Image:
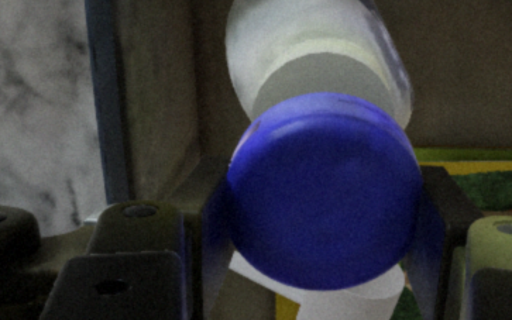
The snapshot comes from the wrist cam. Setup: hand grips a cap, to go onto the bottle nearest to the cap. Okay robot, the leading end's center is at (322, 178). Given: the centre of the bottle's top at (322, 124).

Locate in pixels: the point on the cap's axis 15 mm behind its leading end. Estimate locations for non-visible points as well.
(323, 212)

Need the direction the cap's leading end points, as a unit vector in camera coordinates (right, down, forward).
[0.05, -0.50, 0.87]

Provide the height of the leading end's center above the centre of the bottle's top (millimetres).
24.0 mm

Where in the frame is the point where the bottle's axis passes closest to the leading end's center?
(323, 162)

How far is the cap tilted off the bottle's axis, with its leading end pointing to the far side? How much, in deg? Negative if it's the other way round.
-1

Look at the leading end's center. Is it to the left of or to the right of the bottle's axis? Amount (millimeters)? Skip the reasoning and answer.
left, 0.1 mm

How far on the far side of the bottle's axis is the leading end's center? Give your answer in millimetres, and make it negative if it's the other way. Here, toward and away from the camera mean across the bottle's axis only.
3.7

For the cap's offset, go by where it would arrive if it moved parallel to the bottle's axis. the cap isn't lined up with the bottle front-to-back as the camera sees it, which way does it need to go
forward, toward the camera
